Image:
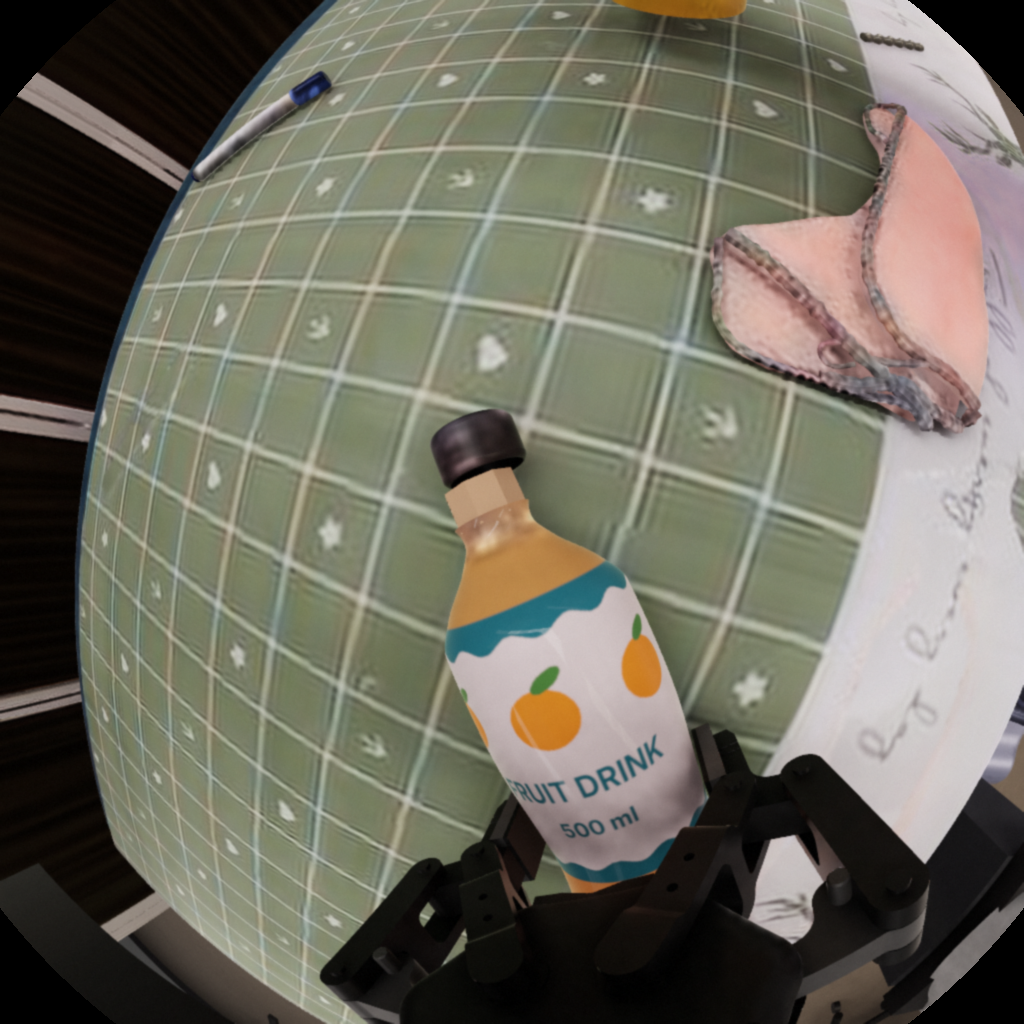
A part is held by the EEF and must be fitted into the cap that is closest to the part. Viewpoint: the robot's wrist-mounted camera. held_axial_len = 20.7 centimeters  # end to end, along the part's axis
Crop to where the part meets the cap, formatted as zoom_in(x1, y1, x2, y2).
zoom_in(300, 430, 610, 740)
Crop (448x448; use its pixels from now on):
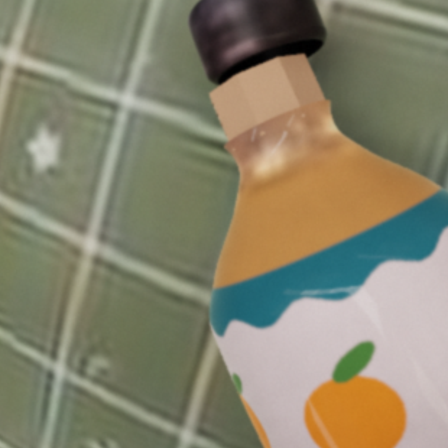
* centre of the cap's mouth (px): (270,62)
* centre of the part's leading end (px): (256,77)
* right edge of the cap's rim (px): (323,42)
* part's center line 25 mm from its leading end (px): (300,178)
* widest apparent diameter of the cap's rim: 112 px
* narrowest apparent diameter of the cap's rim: 24 px
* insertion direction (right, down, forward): [-0.36, -0.93, 0.11]
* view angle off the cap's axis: 78°
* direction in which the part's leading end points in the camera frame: [-0.40, -0.91, 0.12]
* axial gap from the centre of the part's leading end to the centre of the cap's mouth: 2.6 mm
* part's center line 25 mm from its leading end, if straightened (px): (295,181)
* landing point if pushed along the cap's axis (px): (252,67)
